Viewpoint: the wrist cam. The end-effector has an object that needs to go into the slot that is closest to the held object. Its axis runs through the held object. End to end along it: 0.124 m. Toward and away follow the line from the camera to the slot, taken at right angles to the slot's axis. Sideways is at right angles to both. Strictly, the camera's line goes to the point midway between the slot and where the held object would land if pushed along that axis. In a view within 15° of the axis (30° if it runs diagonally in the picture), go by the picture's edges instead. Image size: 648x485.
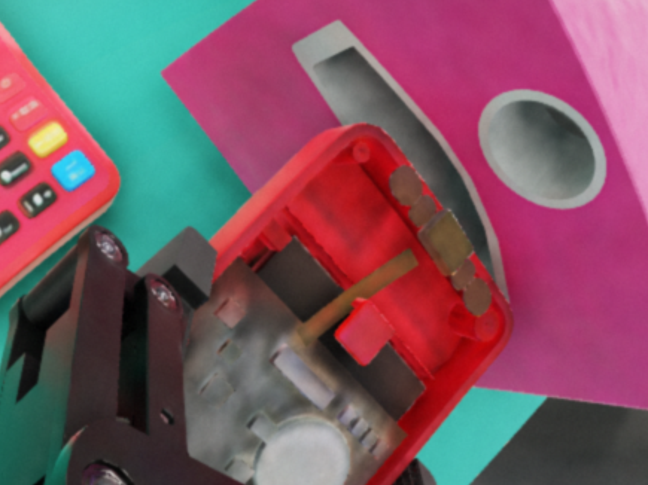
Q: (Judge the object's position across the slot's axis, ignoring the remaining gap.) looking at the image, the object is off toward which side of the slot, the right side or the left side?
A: the right side

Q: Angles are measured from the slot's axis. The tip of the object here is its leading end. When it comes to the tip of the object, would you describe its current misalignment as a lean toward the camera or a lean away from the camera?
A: Toward

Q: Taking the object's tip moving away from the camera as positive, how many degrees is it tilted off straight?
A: -13.2°

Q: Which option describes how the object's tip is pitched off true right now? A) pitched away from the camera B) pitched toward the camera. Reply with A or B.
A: B
